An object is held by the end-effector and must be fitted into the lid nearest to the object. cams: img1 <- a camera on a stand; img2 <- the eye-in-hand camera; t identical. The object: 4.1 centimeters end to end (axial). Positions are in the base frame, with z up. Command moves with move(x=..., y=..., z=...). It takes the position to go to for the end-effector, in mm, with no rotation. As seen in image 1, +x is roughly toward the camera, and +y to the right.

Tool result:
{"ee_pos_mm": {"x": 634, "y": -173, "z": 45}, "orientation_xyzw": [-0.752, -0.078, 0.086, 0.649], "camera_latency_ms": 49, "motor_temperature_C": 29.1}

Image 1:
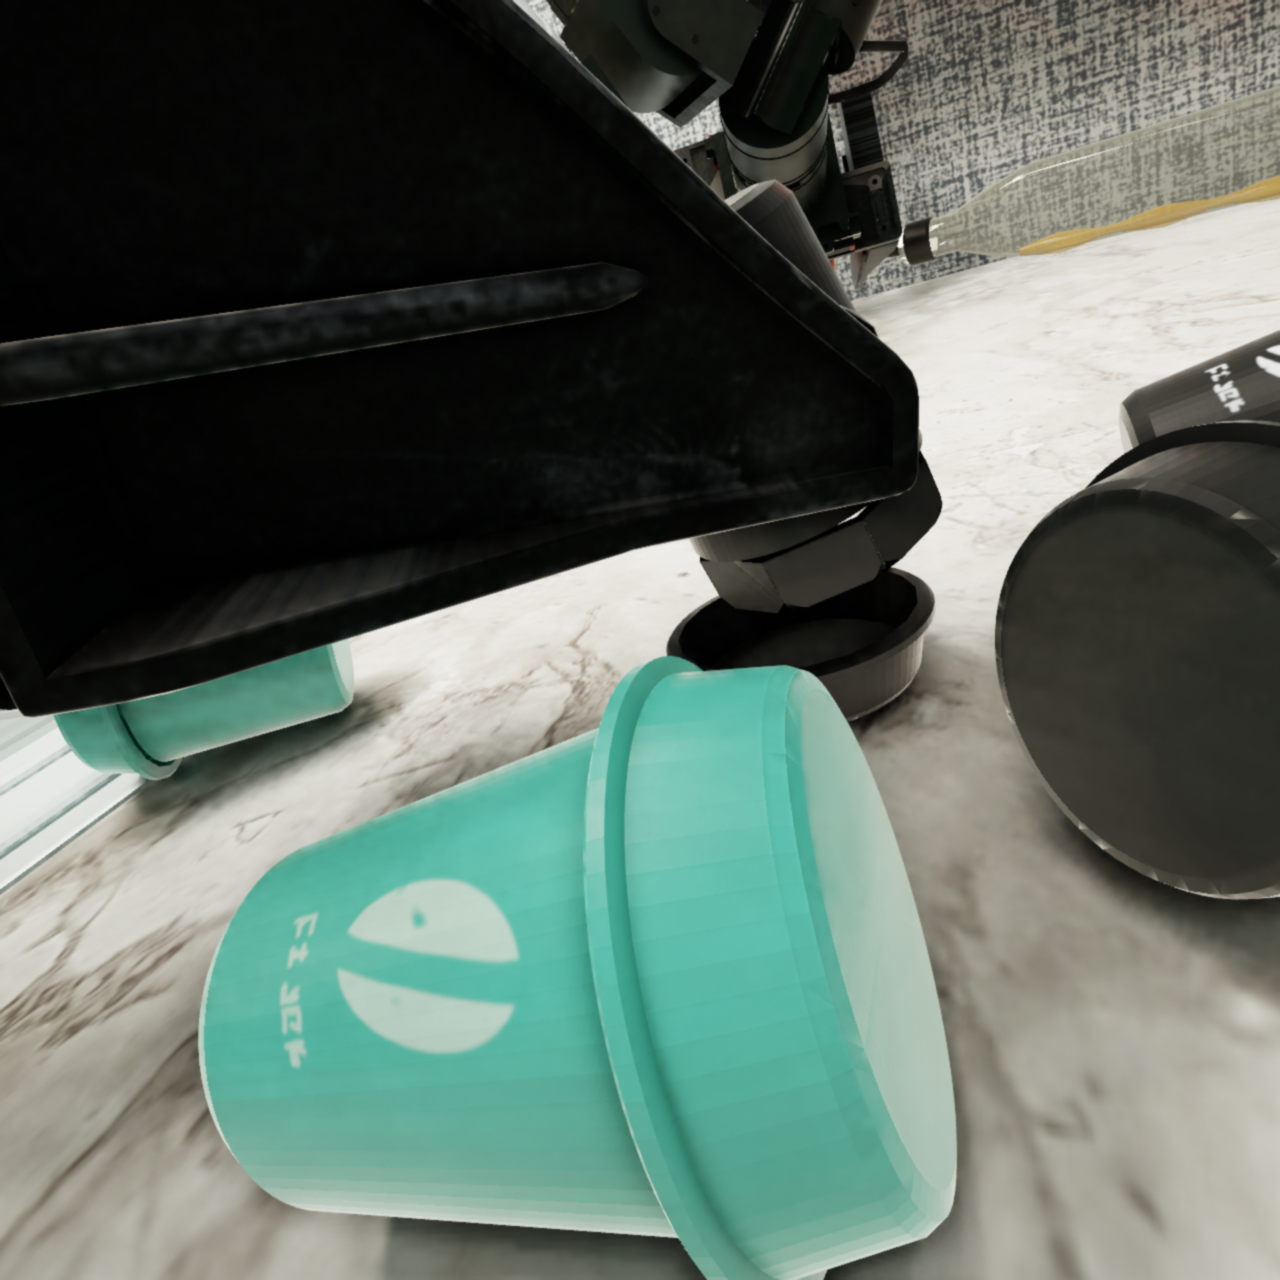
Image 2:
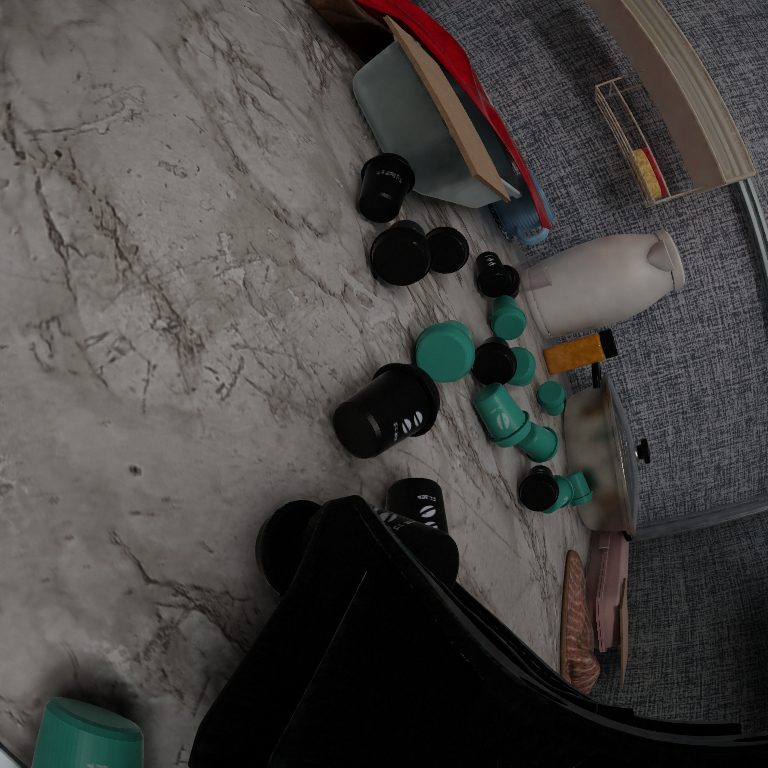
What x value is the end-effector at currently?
634 mm
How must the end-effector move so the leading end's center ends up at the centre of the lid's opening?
move(x=633, y=-179, z=35)
